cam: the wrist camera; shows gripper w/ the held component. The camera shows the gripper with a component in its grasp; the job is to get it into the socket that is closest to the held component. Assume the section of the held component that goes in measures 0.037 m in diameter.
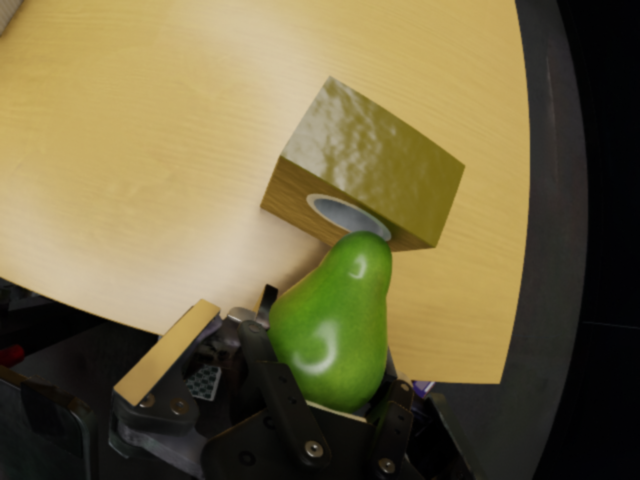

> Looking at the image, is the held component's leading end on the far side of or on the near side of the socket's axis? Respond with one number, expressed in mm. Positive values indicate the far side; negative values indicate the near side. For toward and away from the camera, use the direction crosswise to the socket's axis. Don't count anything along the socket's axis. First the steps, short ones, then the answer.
Leading end at [373, 234], socket at [348, 219]
Gap along the axis ≈ 0.4 mm
Pushed straight in, it lands at [373, 234]
Its miss has a component of 2.7 px to the far side
Scale that way ≈ 0.53 px/mm
Offset = 2.7 / 0.53 = 5.1 mm
So: 5.1
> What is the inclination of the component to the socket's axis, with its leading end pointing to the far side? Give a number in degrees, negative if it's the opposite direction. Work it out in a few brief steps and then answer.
If it were straight, the component would be seen about 75° from end-on
It's seen about 74° from end-on
Its tail end leans 75 - 74 = 1° to the near side, so its leading end points to the far side
So: 1
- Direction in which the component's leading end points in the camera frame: [0.43, -0.88, 0.20]
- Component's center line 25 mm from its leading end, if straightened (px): [352, 278]
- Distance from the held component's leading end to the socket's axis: 15.9 mm
